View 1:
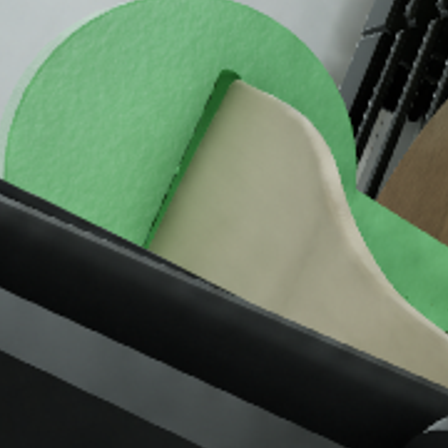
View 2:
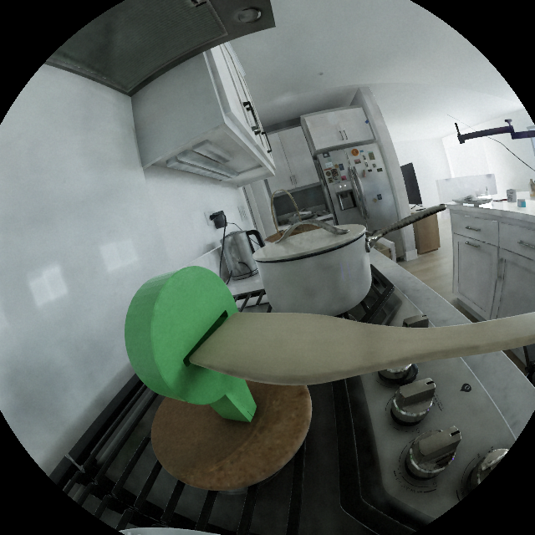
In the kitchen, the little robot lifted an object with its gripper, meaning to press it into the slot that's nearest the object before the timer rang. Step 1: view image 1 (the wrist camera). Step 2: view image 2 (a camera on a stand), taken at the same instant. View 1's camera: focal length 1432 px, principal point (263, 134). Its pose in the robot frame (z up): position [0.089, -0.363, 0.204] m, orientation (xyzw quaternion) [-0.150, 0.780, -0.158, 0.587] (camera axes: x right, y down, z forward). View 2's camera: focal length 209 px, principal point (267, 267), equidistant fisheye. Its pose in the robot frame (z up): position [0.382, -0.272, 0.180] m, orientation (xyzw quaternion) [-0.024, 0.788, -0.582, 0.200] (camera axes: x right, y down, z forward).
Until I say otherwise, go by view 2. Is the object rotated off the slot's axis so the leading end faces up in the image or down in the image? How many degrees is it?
Up, 9 degrees

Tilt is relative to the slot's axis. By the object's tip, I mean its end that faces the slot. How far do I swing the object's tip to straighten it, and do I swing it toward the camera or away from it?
2°, toward the camera

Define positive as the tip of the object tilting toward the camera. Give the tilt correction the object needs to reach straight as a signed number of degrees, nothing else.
2

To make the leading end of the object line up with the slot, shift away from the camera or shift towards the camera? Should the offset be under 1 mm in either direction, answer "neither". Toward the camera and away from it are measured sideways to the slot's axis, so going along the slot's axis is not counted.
neither

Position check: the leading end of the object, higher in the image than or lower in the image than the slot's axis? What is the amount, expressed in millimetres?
0 mm
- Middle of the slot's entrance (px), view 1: (186, 174)
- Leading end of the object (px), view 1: (188, 175)
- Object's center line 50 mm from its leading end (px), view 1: (241, 223)
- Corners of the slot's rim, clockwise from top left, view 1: (222, 66), (242, 75), (150, 284), (129, 275)
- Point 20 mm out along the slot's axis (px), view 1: (202, 180)
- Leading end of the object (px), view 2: (213, 334)
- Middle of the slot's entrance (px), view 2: (208, 335)
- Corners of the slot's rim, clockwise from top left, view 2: (225, 309), (228, 315), (186, 368), (182, 360)
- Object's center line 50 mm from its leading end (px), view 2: (279, 343)
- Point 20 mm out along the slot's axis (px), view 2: (232, 334)
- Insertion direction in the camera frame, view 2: [-0.92, 0.19, 0.34]
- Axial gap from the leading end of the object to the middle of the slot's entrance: 4 mm
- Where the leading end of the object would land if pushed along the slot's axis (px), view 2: (208, 334)
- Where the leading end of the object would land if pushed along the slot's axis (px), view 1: (184, 173)
